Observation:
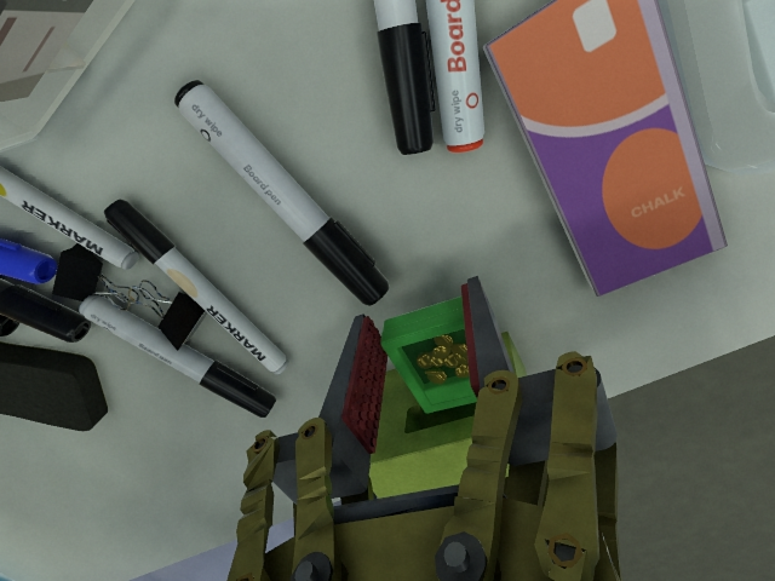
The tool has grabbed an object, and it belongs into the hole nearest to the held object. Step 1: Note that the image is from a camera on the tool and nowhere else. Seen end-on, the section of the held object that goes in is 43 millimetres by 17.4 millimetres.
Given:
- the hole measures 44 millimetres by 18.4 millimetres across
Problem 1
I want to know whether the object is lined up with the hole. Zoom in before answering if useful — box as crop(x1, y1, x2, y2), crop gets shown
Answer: crop(380, 270, 590, 480)
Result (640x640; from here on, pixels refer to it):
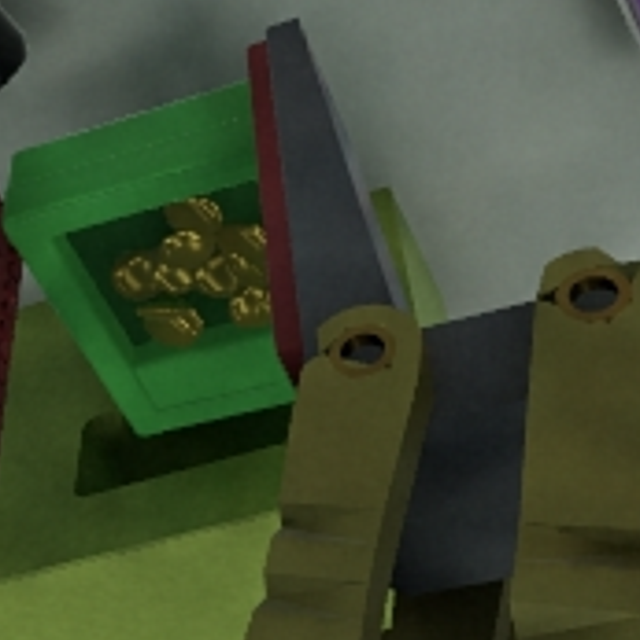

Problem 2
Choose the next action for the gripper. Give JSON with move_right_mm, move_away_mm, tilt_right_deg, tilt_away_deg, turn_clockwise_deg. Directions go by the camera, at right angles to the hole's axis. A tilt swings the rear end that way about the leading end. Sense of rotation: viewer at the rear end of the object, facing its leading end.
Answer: {"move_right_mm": -13.5, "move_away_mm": -0.5, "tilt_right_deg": 0, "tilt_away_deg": 9, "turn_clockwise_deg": -1}

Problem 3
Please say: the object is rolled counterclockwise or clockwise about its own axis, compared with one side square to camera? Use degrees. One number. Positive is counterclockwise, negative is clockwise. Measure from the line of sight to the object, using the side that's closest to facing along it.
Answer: -18
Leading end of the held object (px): (258, 372)
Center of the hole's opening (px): (195, 425)
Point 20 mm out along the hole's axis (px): (143, 340)
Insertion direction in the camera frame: [0.47, 0.80, 0.38]
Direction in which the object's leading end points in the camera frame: [0.43, 0.74, 0.52]
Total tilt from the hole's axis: 9°
